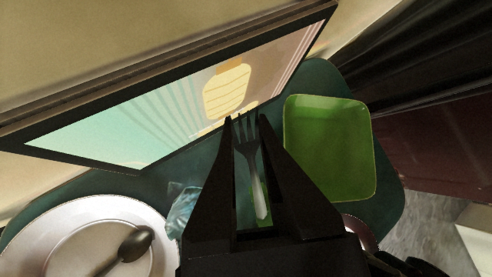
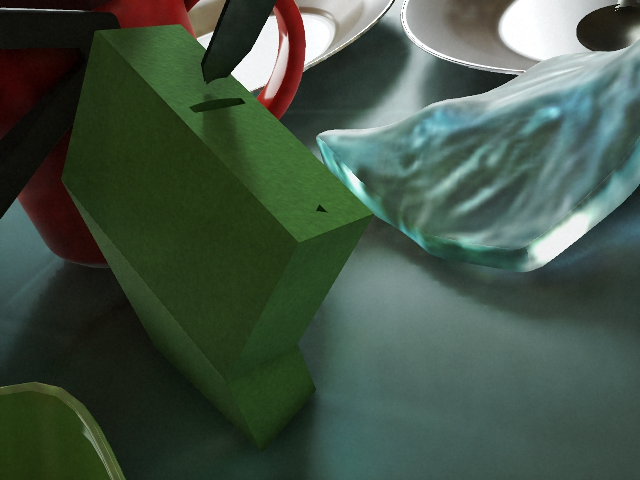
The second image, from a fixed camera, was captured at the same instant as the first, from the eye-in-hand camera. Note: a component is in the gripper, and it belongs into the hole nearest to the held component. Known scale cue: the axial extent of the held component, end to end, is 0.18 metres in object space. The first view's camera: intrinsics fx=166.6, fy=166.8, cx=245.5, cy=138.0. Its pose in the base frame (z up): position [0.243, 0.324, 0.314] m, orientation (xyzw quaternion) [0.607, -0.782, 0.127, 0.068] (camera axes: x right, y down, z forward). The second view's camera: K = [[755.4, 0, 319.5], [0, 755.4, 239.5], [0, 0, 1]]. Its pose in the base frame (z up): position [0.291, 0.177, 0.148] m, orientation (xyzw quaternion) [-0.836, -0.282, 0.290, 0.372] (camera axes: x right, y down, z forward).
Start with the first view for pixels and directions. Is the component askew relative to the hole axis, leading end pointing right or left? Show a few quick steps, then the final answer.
Leading end at (262, 218)
50 mm back along its center line: (259, 201)
If it were straight, that would be at (254, 214)
The difference has a component of 4.7 px right
At about 0.84 px/mm, that's 4.7 / 0.84 = 5.6 mm
Its tail end leans asin(5.6 / 50) = 6° that way, so its leading end points left
=> Left
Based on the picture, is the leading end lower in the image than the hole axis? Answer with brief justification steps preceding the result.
Leading end at (262, 218), hole at (263, 213)
Gap along the axis ≈ 1.8 mm
Pushed straight in, it lands at (262, 219)
Its miss has a component of 5.8 px down in the image
Scale that way ≈ 0.78 px/mm
Offset = 5.8 / 0.78 = 7.4 mm
=> Yes
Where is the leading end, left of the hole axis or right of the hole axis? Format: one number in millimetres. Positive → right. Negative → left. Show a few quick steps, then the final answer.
Leading end at (262, 218), hole at (263, 213)
Gap along the axis ≈ 1.8 mm
Pushed straight in, it lands at (262, 219)
Its miss has a component of 1.3 px left
Scale that way ≈ 0.7 px/mm
Offset = 1.3 / 0.7 = 1.9 mm
=> -1.9
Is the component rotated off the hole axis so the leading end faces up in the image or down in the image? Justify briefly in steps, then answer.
Leading end at (262, 218)
50 mm back along its center line: (259, 201)
If it were straight, that would be at (254, 214)
The difference has a component of 14.1 px up in the image
At about 0.92 px/mm, that's 14.1 / 0.92 = 15.3 mm
Its tail end leans asin(15.3 / 50) = 18° that way, so its leading end points down in the image
=> Down
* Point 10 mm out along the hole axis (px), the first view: (262, 212)
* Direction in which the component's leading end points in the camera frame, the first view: [0.15, 0.74, 0.65]
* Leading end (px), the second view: (214, 78)
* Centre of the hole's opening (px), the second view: (217, 104)
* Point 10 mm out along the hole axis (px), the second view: (230, 68)
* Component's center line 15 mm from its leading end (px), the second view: (234, 38)
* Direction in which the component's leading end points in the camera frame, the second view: [-0.41, 0.43, 0.81]
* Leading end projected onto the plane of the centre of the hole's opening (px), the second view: (212, 84)
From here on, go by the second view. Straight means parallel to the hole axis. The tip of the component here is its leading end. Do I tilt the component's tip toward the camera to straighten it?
Yes.
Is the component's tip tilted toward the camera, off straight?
No.
